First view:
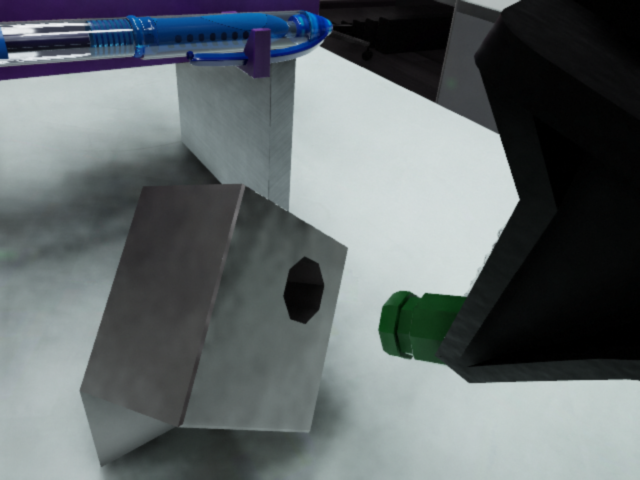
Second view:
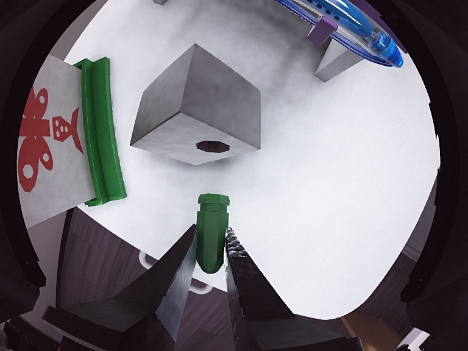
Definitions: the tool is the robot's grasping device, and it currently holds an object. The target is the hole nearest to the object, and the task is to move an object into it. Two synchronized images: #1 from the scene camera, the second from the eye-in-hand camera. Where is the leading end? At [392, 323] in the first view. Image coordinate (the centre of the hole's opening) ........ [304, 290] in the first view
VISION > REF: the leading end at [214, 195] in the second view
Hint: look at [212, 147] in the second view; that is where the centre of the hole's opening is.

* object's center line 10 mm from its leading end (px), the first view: [427, 328]
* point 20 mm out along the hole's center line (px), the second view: [209, 183]
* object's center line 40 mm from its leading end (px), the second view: [210, 267]
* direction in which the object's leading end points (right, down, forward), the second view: [0.05, -0.97, 0.24]
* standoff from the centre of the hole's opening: 25.0 mm
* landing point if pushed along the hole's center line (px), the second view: [217, 152]
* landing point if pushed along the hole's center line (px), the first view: [316, 312]

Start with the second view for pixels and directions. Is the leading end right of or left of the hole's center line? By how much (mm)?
right, 3.0 mm

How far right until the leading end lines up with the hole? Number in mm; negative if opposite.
-3.0

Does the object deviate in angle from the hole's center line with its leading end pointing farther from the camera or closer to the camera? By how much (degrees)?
farther, 1 deg

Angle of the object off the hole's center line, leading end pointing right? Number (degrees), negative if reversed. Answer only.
0

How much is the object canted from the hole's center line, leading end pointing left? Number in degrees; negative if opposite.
0

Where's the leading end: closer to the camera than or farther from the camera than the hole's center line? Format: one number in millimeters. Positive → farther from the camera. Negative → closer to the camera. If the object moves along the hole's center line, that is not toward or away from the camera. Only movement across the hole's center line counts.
8.9

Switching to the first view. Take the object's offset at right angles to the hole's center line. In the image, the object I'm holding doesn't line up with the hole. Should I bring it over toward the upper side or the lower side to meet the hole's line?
upper
